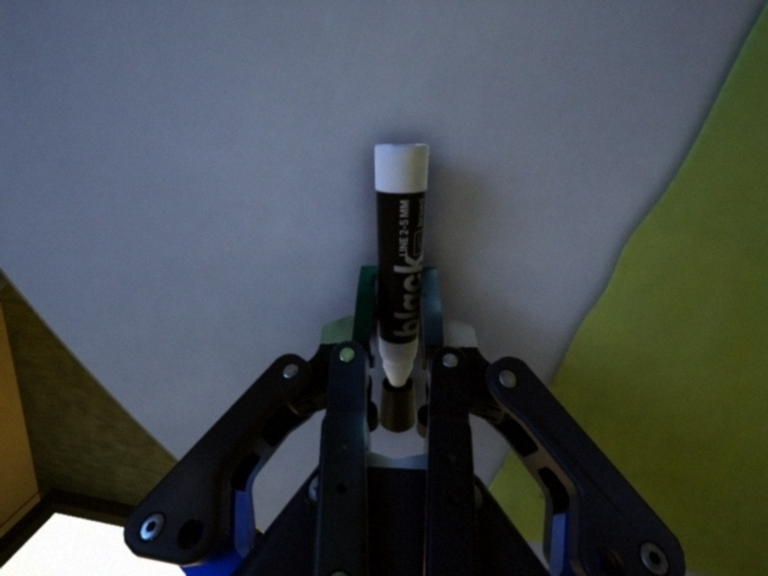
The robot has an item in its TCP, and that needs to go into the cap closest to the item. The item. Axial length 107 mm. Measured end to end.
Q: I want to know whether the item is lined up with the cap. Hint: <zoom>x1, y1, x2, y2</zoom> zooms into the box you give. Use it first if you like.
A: <zoom>330, 280, 460, 410</zoom>
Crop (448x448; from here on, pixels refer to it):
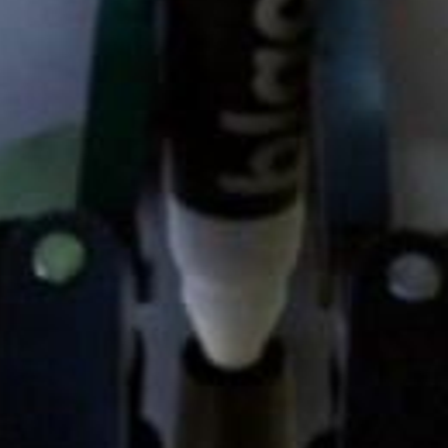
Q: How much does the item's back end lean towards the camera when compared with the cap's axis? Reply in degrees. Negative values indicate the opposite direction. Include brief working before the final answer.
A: If it were straight, the item would be seen about 53° from end-on
It's seen about 48° from end-on
Its back end leans 53 - 48 = 5° towards the camera, so its leading end points away from the camera
=> +5
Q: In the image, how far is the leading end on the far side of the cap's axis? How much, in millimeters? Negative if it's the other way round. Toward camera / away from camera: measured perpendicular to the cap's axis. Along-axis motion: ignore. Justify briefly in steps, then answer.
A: Leading end at (232, 348), cap at (233, 356)
Gap along the axis ≈ 2.7 mm
Pushed straight in, it lands at (232, 363)
Its miss has a component of 7.1 px towards the camera
Scale that way ≈ 4.36 px/mm
Offset = 7.1 / 4.36 = 1.6 mm
=> -1.6
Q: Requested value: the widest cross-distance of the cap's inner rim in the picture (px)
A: 100 px
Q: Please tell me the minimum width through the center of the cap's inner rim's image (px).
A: 63 px
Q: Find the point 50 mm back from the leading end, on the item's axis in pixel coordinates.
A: (237, 37)
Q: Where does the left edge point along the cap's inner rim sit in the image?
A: (183, 355)
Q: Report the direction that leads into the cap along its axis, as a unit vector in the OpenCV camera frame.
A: [0.01, 0.93, 0.36]
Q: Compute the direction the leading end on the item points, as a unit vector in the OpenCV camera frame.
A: [0.01, 0.90, 0.43]
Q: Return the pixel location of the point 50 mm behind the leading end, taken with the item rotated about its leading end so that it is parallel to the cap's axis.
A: (236, 24)
